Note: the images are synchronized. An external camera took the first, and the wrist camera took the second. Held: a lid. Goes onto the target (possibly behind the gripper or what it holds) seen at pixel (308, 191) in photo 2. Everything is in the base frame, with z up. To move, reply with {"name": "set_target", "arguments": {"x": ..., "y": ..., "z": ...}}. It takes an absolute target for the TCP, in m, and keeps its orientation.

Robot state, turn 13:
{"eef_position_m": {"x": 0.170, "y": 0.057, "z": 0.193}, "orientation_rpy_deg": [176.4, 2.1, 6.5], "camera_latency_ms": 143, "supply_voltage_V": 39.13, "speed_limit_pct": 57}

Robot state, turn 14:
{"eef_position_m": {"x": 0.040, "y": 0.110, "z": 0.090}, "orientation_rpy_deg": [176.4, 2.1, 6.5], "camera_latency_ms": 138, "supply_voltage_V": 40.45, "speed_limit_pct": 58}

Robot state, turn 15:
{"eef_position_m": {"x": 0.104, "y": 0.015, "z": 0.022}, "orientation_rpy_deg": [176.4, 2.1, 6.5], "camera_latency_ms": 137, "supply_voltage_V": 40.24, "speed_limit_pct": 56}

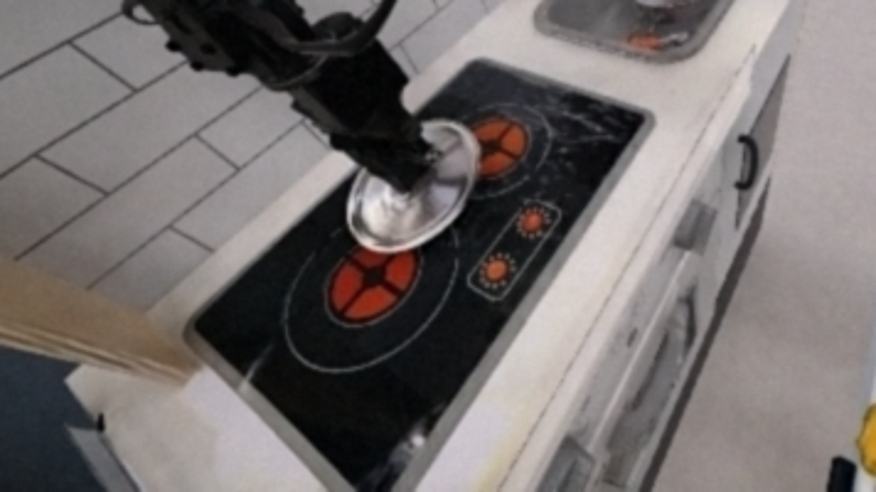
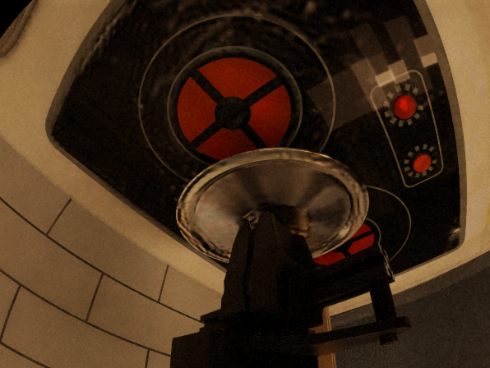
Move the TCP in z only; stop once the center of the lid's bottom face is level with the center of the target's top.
{"name": "set_target", "arguments": {"x": 0.104, "y": 0.015, "z": 0.007}}
